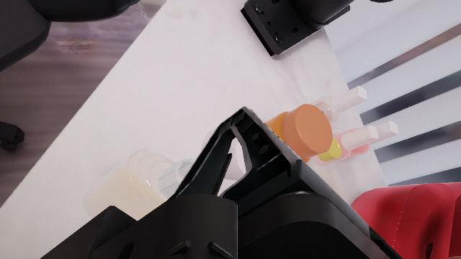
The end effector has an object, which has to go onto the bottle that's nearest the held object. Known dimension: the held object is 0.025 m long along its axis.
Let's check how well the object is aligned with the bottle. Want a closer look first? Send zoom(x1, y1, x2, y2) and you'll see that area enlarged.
zoom(130, 90, 260, 220)
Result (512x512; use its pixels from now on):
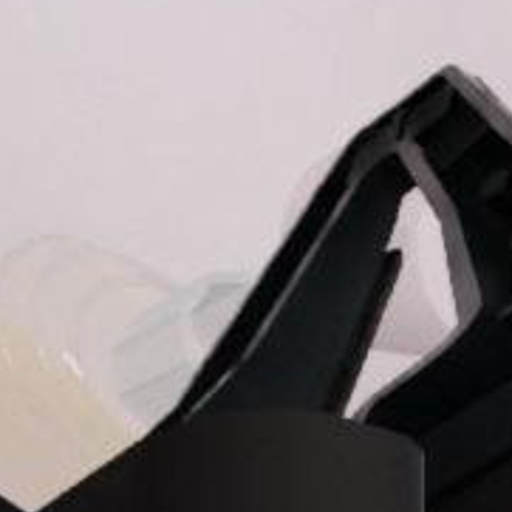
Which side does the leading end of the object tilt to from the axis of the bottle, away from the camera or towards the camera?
away
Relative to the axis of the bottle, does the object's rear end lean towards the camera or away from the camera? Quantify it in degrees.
towards, 10°
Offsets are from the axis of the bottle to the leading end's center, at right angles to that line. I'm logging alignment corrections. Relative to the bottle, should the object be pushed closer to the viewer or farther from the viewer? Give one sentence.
It should be pushed farther from the viewer.
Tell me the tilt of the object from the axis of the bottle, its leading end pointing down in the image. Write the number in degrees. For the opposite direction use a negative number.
-14
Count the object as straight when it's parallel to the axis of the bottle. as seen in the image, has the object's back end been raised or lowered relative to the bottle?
it's been lowered.
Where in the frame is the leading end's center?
(369, 245)
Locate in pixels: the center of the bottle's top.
(238, 332)
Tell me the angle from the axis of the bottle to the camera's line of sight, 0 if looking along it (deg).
33°
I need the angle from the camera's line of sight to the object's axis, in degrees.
32°
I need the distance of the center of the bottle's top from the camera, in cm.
18.4 cm
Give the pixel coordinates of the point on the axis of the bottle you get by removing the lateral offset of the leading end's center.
(409, 245)
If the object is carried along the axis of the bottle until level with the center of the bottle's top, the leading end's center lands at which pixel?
(202, 334)
